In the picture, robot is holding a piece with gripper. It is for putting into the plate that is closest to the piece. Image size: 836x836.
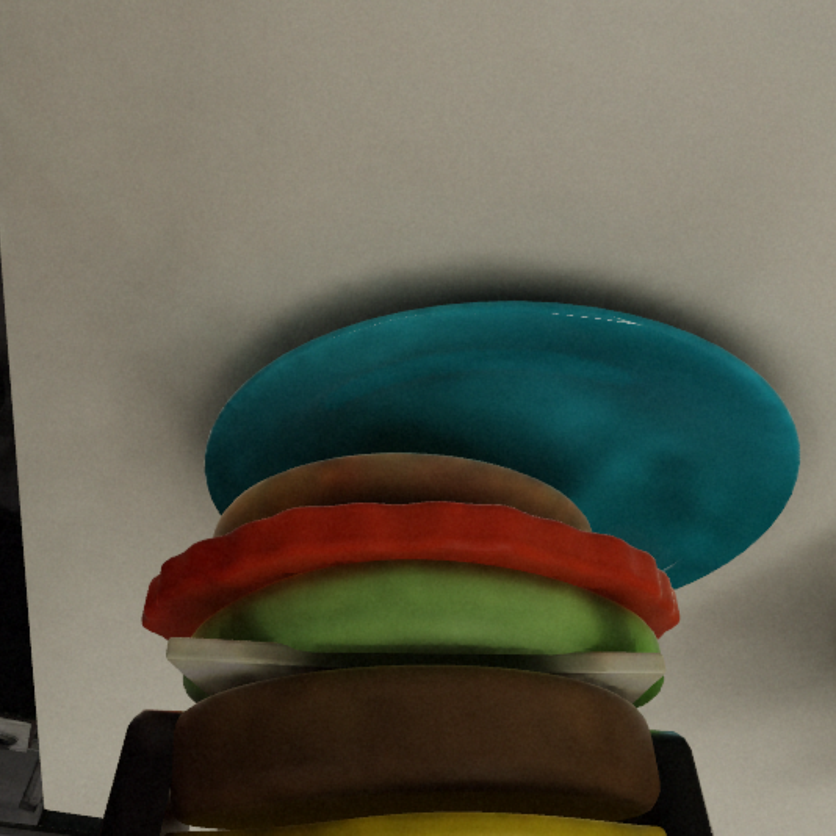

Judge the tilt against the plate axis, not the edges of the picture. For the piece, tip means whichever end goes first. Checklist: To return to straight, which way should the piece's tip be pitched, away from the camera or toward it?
The tip should be pitched 6° away from the camera.
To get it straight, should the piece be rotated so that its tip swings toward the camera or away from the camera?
Away from the camera
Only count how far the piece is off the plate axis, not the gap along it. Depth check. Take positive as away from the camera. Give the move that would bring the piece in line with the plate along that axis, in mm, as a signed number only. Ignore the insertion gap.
+3
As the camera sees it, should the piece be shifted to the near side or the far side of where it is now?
the far side
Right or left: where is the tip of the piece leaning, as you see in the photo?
left
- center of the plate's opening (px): [498, 502]
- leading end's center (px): [403, 529]
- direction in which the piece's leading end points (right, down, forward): [-0.01, -0.80, 0.59]
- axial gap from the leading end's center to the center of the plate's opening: 8 mm
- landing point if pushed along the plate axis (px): [407, 487]
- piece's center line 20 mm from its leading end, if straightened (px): [391, 651]
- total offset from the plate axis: 16 mm
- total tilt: 8 degrees
